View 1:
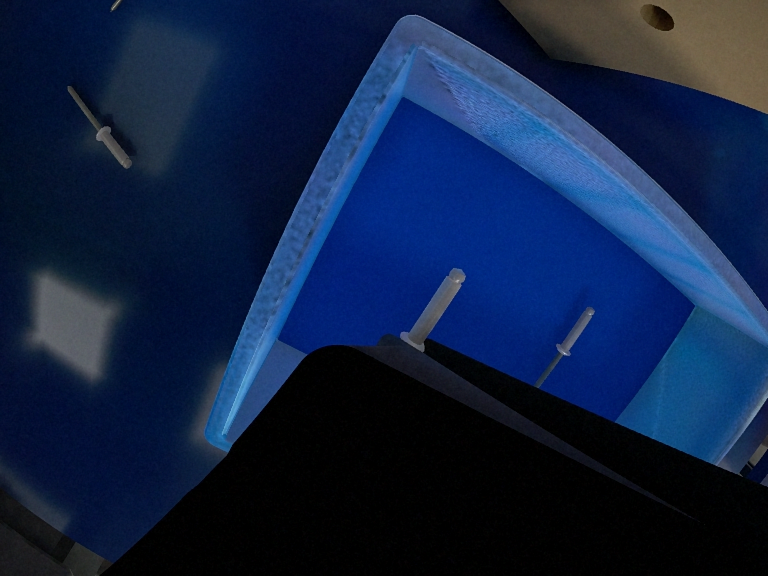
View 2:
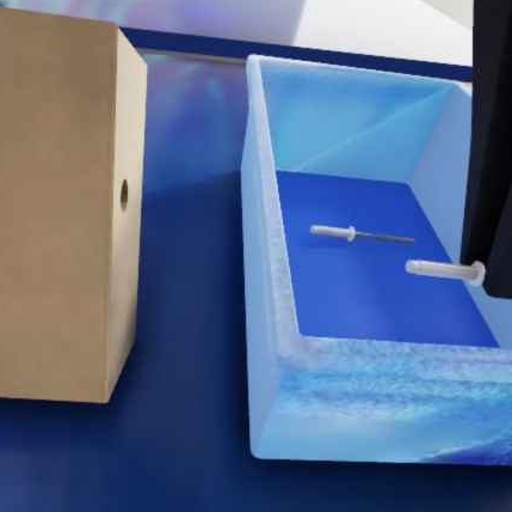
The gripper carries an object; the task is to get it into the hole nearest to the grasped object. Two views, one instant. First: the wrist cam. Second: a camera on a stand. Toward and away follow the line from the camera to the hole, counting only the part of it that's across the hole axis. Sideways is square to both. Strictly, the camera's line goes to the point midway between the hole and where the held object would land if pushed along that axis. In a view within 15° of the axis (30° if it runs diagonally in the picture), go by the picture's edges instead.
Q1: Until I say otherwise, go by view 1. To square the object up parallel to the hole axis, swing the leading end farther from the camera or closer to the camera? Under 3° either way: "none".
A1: none
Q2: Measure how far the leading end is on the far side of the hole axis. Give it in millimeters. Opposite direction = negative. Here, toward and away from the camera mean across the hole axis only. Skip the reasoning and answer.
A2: 3.3
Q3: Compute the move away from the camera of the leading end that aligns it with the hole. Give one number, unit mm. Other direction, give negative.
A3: -3.3
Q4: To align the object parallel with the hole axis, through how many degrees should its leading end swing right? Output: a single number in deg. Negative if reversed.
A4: -1
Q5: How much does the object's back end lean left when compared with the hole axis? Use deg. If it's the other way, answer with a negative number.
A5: 1
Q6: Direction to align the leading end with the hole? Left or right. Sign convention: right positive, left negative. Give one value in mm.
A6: 9.2
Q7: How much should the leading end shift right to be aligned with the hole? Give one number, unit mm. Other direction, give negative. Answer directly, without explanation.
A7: 9.2
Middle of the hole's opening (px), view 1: (657, 17)
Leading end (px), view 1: (461, 269)
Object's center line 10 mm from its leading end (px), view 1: (433, 312)
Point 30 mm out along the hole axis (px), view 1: (601, 131)
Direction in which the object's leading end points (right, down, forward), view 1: [0.50, -0.82, -0.28]
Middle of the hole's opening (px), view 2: (124, 196)
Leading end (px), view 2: (405, 265)
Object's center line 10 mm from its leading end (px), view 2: (446, 270)
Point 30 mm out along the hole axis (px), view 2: (258, 209)
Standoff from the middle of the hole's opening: 65.9 mm
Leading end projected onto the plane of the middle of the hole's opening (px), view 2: (119, 239)
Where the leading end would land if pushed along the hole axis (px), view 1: (613, 3)
